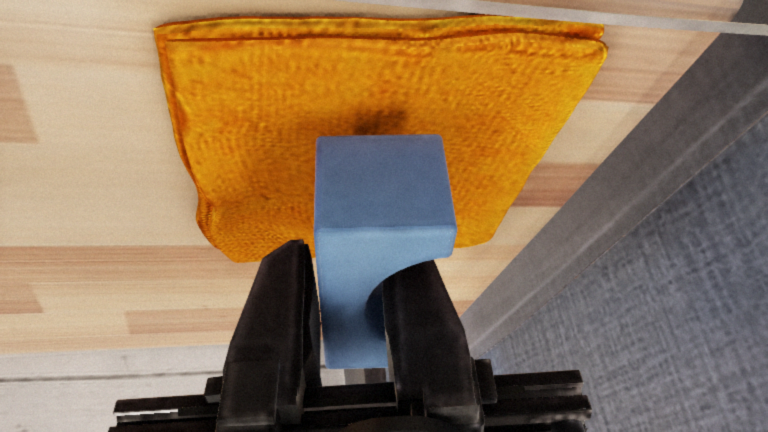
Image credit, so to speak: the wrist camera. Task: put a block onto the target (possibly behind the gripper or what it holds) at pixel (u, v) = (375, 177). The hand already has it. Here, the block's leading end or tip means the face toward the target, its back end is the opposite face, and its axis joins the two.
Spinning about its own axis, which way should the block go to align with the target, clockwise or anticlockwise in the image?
It should go clockwise.

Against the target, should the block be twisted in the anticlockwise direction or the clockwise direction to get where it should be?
clockwise

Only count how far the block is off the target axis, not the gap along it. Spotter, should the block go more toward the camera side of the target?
No

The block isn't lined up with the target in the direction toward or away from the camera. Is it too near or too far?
Too near

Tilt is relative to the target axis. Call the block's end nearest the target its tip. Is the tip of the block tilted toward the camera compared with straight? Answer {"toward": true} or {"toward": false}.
{"toward": false}

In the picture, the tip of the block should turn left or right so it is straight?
left

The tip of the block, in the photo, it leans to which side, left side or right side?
right

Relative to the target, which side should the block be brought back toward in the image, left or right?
Right

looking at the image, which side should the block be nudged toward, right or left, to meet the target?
right

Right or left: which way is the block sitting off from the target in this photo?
left
